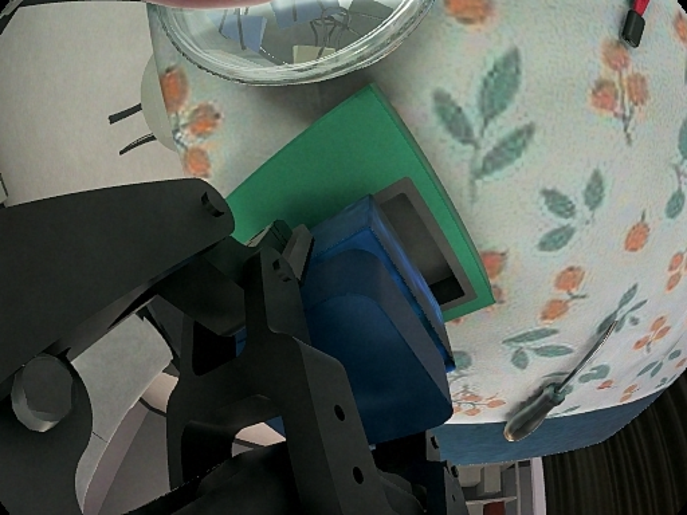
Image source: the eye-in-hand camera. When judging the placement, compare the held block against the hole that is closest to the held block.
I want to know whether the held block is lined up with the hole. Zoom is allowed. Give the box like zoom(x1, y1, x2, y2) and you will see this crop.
zoom(110, 90, 520, 500)
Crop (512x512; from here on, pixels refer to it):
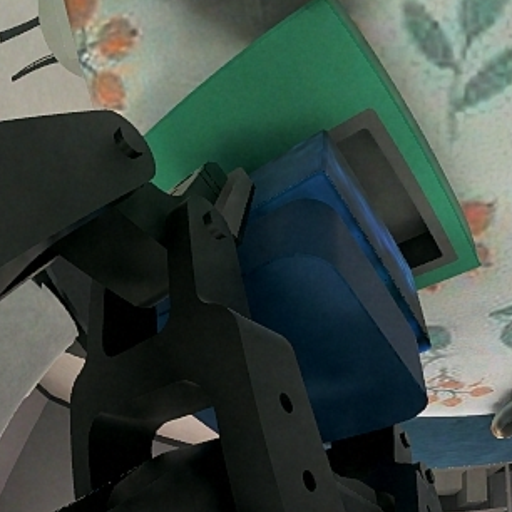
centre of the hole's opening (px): (336, 232)
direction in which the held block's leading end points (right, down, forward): [0.10, -0.44, 0.89]
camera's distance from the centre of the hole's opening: 14.0 cm
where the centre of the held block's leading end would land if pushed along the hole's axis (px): (302, 223)
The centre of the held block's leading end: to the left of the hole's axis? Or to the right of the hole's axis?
left
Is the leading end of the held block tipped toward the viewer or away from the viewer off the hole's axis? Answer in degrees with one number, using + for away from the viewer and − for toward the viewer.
+10
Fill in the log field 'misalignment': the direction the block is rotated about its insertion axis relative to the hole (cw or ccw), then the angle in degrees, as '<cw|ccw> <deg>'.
cw 2
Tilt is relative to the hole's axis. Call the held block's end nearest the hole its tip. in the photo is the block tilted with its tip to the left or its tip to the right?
left
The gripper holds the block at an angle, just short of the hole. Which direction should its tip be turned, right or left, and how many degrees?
Right, 3 degrees
